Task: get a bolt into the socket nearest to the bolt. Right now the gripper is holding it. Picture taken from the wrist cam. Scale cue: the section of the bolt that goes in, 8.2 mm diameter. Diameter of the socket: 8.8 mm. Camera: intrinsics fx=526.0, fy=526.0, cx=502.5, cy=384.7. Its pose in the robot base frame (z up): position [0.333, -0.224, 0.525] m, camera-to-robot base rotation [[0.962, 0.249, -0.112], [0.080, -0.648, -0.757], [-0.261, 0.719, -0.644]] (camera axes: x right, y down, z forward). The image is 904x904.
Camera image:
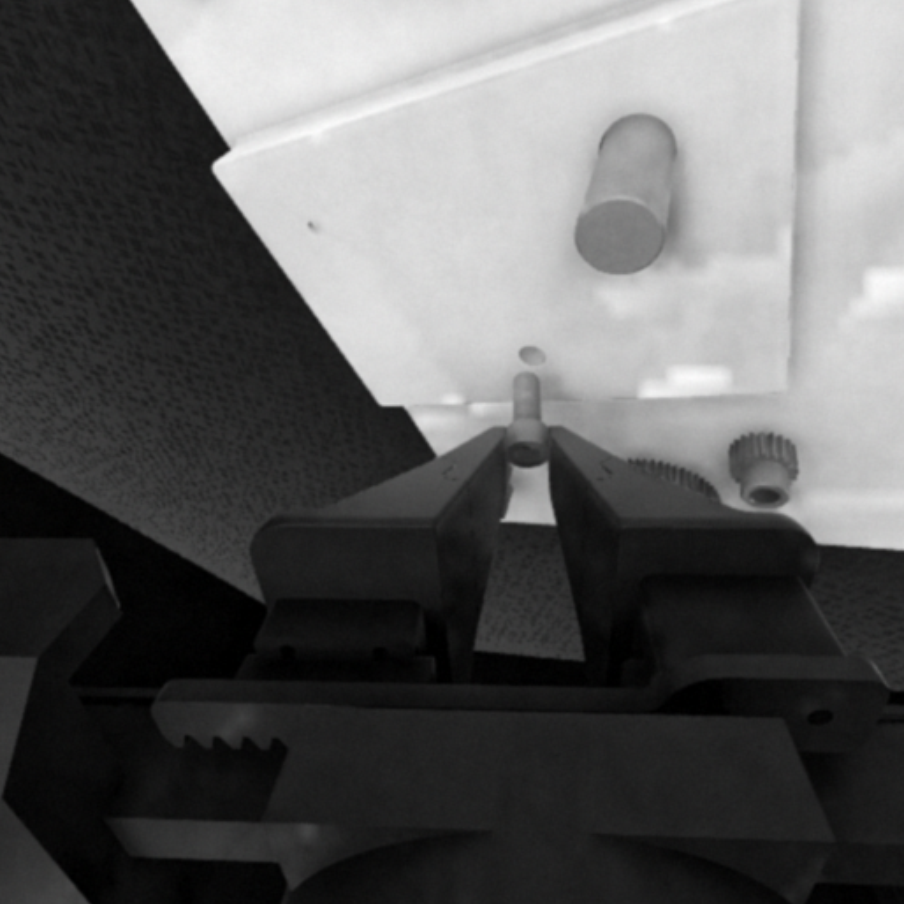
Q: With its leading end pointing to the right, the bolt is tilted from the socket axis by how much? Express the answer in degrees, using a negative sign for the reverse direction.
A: -14
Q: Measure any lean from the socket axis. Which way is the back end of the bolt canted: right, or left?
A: It's canted right.
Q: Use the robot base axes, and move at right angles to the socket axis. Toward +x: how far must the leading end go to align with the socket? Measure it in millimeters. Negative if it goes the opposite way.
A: -0.8
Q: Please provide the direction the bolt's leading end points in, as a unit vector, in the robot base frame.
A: [-0.24, -0.05, -0.97]
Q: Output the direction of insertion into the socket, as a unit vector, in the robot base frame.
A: [0.00, 0.00, -1.00]
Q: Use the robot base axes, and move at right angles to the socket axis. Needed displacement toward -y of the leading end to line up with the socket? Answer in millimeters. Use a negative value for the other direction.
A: 2.2
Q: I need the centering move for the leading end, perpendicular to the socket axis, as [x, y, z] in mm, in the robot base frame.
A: [-0.8, -2.2, 0.0]
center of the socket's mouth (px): (532,356)
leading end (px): (526,380)
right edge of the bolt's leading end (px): (539,382)
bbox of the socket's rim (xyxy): [519, 346, 545, 366]
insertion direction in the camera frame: [0.26, -0.72, 0.64]
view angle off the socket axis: 46°
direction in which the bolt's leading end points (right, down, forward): [0.02, -0.73, 0.69]
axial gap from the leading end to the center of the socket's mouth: 12.9 mm
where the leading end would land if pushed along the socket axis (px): (535,352)
